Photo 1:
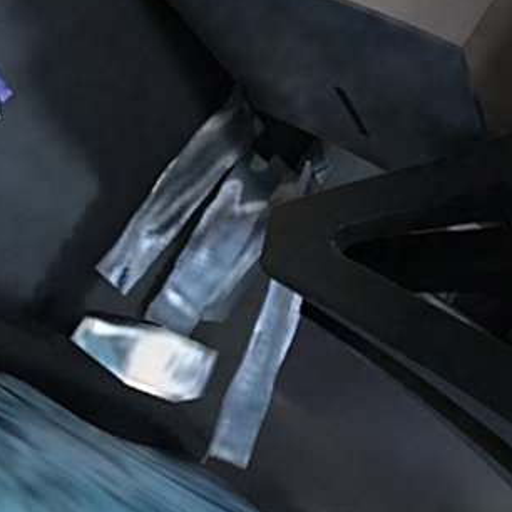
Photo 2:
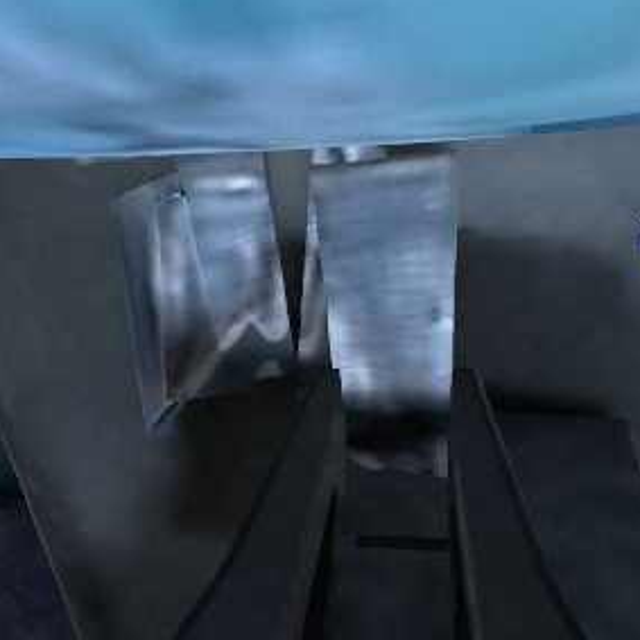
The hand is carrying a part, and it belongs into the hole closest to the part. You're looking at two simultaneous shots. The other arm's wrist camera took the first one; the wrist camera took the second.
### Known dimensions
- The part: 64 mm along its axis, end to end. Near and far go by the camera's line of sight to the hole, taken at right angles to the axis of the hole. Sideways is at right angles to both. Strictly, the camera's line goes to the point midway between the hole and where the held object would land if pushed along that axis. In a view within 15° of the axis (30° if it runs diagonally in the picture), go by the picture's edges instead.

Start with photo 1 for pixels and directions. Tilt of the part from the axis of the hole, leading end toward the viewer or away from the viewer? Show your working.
If it were straight, the part would be seen about 74° from end-on
It's seen about 65° from end-on
Its rear end leans 74 - 65 = 9° toward the viewer, so its leading end points away from the viewer
Final answer: away
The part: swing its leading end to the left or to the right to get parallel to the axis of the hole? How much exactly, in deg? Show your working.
Leading end at x=321, y=182
50 mm back along its center line: x=249, y=402
If it were straight, that would be at x=190, y=372
The difference has a component of 63.0 px to the right
At about 5.32 px/mm, that's 63.0 / 5.32 = 11.8 mm
Its rear end leans asin(11.8 / 50) = 14° that way, so its leading end points to the left
Final answer: right, 14 degrees
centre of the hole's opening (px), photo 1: x=352, y=112
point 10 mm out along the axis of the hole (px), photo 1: x=329, y=147
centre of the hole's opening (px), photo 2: x=407, y=543
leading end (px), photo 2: x=397, y=472
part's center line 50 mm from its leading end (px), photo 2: x=386, y=246
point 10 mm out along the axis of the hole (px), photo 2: x=406, y=499
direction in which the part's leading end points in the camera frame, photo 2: [0.06, 0.75, 0.66]
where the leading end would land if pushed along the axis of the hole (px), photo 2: x=399, y=552
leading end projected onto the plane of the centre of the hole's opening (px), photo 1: x=363, y=120
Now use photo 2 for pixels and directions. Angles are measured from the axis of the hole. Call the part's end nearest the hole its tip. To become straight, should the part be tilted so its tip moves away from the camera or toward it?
It should be tilted so its tip moves toward the camera.
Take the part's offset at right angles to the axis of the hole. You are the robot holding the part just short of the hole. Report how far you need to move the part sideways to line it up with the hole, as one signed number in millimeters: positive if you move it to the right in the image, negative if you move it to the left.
+1.5 mm
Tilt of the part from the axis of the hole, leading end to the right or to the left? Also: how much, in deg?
right, 1 degree
